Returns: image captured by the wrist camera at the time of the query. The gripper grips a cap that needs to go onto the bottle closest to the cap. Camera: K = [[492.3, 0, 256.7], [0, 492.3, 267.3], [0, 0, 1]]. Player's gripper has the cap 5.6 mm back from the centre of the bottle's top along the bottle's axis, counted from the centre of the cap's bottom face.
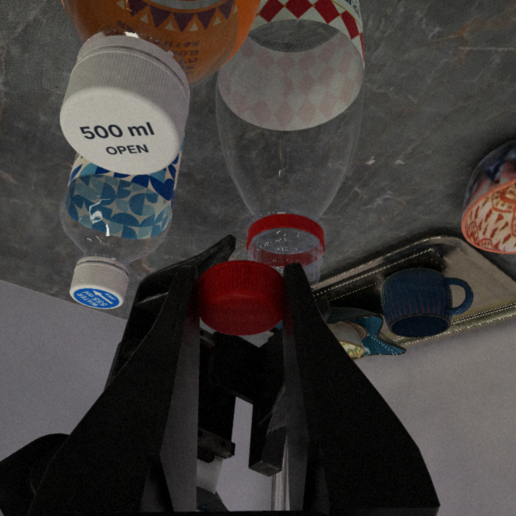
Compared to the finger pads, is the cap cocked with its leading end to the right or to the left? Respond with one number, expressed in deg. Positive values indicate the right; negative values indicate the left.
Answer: 0
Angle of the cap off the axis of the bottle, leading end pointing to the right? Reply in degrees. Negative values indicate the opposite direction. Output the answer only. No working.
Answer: -3
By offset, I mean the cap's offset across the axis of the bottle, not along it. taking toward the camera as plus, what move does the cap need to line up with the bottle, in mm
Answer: -3.4 mm
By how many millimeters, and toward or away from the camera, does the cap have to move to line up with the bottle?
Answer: 3.4 mm away from the camera.
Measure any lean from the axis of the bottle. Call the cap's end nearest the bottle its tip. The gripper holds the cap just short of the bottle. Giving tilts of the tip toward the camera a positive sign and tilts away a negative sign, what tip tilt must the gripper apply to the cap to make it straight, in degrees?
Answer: +6°
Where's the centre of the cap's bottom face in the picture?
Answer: [241, 285]
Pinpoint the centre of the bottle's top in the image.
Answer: [284, 277]
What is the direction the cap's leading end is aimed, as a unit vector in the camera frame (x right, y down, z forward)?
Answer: [-0.01, -0.81, 0.58]
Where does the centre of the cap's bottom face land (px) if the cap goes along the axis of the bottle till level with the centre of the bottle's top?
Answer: [242, 270]
